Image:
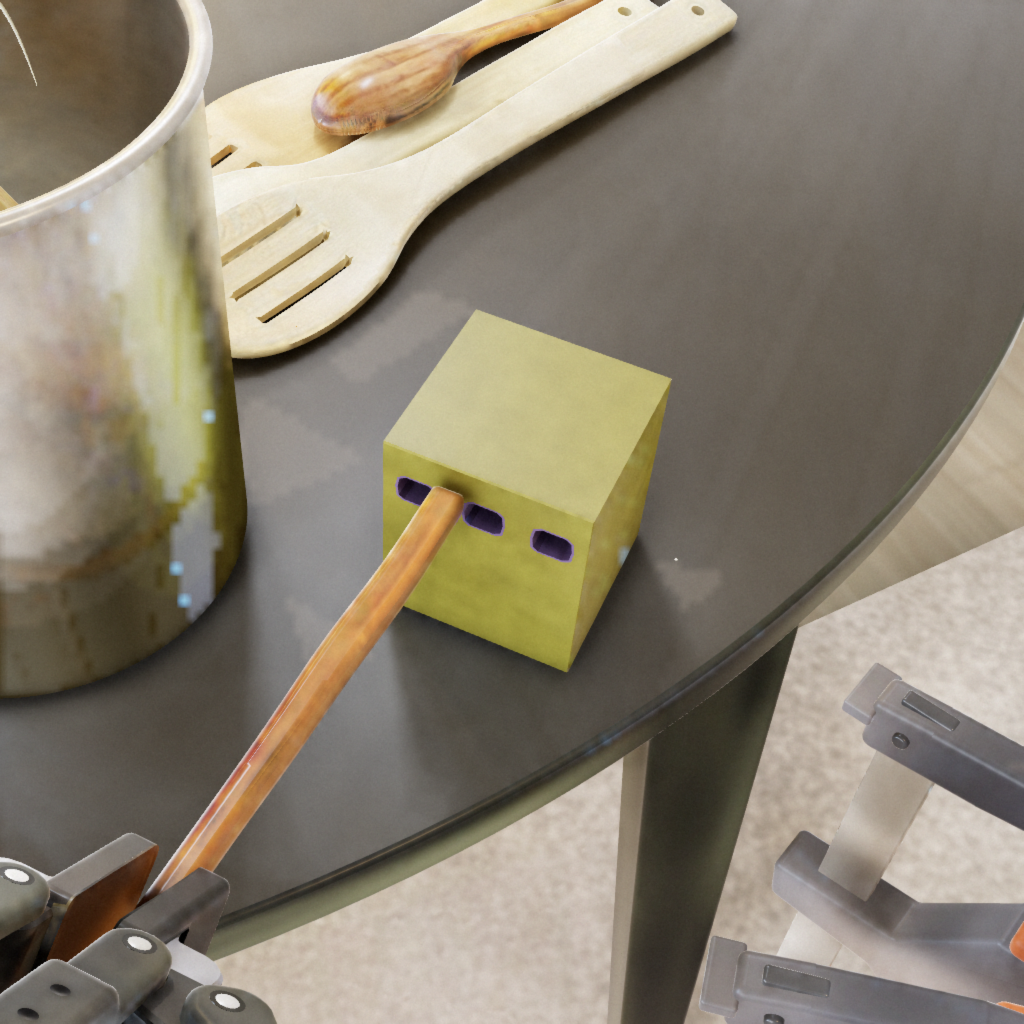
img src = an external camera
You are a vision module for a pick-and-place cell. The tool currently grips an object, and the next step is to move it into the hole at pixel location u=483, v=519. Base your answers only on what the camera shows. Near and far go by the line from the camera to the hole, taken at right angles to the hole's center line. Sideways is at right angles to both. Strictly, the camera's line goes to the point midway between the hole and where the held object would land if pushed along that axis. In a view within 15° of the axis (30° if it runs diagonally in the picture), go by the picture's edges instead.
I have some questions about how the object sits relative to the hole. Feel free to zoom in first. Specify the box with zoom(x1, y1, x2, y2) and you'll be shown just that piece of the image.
zoom(360, 410, 580, 630)
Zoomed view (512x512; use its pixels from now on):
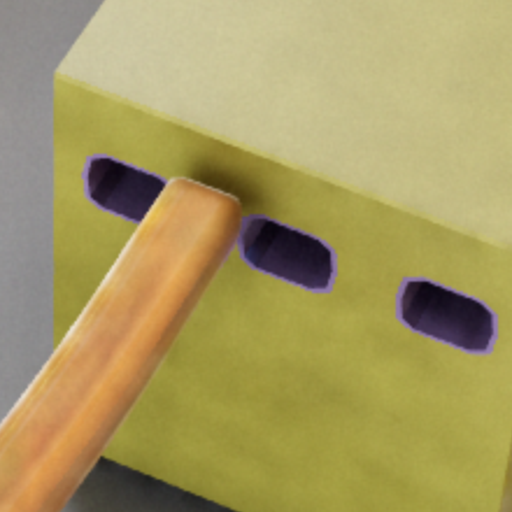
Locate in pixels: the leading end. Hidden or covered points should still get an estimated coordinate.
[208, 203]
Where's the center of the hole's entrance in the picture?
[287, 253]
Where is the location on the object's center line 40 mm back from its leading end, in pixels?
[47, 441]
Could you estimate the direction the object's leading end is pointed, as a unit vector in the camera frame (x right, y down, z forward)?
[0.38, -0.62, 0.69]
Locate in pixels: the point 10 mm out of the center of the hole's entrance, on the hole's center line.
[249, 315]
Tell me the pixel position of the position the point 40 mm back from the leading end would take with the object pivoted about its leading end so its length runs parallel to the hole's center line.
[41, 464]
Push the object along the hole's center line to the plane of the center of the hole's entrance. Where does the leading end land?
[218, 187]
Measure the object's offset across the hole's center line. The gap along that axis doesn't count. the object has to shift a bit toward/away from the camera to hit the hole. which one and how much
away, 3.7 mm
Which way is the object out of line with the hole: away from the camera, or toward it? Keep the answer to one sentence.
It is out of line toward the camera.
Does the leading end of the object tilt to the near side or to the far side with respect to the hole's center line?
far side
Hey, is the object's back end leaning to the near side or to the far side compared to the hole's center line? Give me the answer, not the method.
near side
